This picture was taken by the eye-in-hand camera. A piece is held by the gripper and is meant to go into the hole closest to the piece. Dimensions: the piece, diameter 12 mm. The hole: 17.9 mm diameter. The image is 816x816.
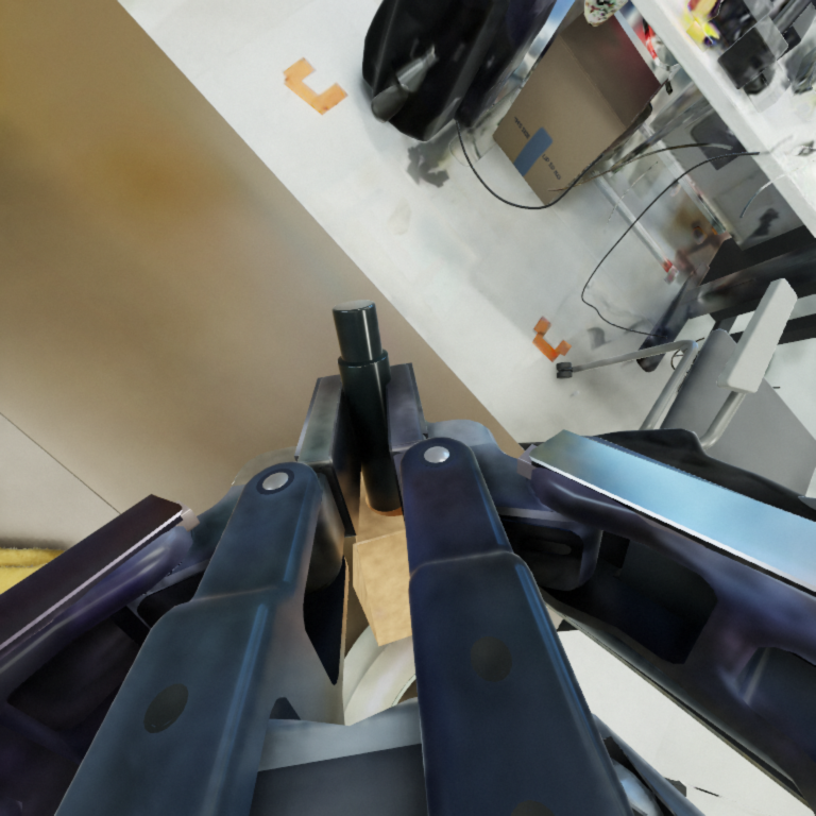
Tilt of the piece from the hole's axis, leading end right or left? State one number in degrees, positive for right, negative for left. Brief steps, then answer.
Leading end at (388, 497)
50 mm back along its center line: (358, 333)
If it were straight, that would be at (364, 331)
The difference has a component of 6.4 px left
At about 4.43 px/mm, that's 6.4 / 4.43 = 1.4 mm
Its rear end leans asin(1.4 / 50) = 2° that way, so its leading end points right
Answer: 2

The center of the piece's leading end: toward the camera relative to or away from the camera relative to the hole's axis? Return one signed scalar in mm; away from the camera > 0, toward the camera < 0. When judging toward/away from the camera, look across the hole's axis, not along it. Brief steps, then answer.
Leading end at (388, 497), hole at (395, 494)
Gap along the axis ≈ 0.9 mm
Pushed straight in, it lands at (388, 499)
Its miss has a component of 4.4 px toward the camera
Scale that way ≈ 2.31 px/mm
Offset = 4.4 / 2.31 = 1.9 mm
Answer: -1.9
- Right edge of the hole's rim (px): (424, 489)
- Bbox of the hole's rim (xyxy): [365, 474, 424, 516]
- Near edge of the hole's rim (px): (398, 515)
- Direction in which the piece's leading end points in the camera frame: [0.11, 0.86, 0.49]
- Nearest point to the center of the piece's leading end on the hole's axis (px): (394, 491)
